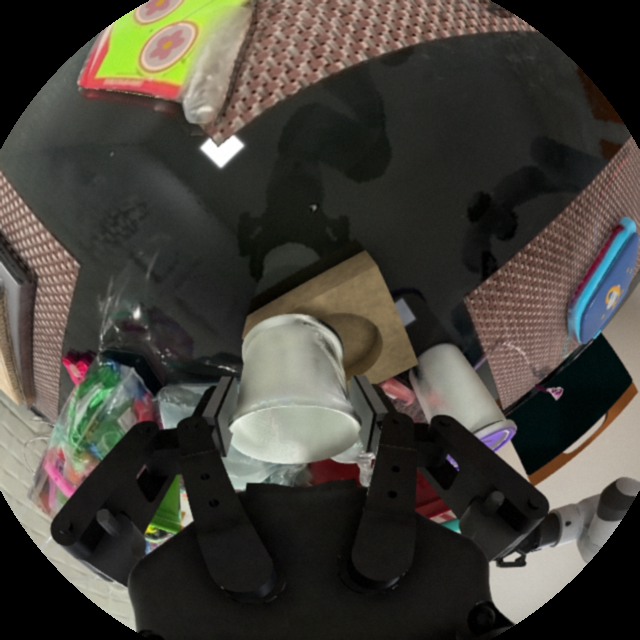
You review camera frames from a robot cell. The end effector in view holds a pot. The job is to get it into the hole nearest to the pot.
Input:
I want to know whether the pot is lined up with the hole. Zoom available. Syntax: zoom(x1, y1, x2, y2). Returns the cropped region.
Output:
zoom(100, 240, 430, 570)
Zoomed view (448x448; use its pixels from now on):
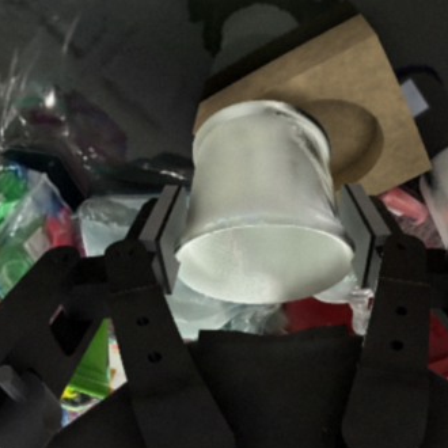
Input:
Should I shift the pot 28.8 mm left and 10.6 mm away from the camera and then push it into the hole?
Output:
No. That move goes the wrong way. Move the pot 28.8 mm right and 10.6 mm away from the camera. Then push it straight in.
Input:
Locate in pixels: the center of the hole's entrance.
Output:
[321, 152]
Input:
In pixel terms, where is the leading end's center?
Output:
[262, 153]
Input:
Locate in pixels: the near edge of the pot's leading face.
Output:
[250, 98]
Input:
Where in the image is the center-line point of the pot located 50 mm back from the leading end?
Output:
[263, 247]
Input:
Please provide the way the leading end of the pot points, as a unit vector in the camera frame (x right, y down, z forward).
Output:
[-0.08, -0.60, 0.80]
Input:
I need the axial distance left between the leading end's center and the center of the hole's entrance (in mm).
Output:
7.1 mm
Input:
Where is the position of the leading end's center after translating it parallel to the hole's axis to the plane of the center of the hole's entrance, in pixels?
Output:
[261, 144]
